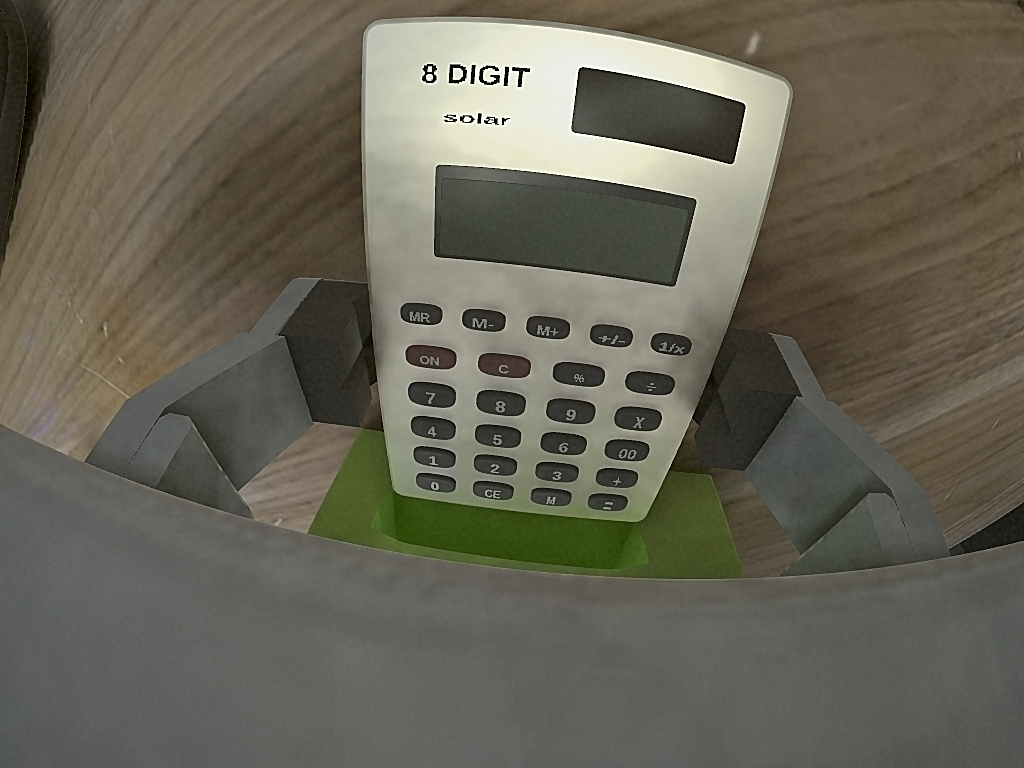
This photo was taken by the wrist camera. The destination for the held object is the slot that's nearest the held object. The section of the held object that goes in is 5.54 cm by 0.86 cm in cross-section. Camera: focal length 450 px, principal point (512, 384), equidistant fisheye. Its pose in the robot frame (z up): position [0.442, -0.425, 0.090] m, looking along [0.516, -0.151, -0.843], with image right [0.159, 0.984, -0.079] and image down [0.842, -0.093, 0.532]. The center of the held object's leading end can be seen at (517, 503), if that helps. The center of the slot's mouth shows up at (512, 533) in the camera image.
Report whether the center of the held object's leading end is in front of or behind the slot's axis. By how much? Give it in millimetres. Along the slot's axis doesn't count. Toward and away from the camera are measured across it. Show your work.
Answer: Leading end at (517, 503), slot at (512, 533)
Gap along the axis ≈ 5.3 mm
Pushed straight in, it lands at (514, 518)
Its miss has a component of 15.1 px away from the viewer
Scale that way ≈ 3.43 px/mm
Offset = 15.1 / 3.43 = 4.4 mm
Final answer: 4.4 mm behind

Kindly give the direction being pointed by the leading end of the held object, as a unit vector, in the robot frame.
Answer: [0.96, -0.27, -0.08]

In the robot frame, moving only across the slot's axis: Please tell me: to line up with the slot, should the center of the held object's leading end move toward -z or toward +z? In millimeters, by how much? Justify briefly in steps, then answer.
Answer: Move to the right ≈ 0.3 mm, along [0.28, 0.96, 0.07]
Move away from the viewer ≈ -4.4 mm, along [0.02, 0.07, -1.00]
z: 0.3 × 0.07 + -4.4 × -1.0 = 4.4 mm
Final answer: 4.4 mm +z

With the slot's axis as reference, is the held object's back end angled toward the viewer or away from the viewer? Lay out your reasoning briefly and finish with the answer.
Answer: Leading end at (517, 503)
50 mm back along its center line: (556, 290)
If it were straight, that would be at (557, 280)
The difference has a component of 8.9 px toward the viewer
At about 2.17 px/mm, that's 8.9 / 2.17 = 4.1 mm
Its back end leans asin(4.1 / 50) = 5° that way, so its leading end points away from the viewer
Final answer: Toward

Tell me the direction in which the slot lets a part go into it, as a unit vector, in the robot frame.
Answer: [0.96, -0.28, 0.00]

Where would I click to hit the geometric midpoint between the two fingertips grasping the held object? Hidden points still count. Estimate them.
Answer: (545, 328)
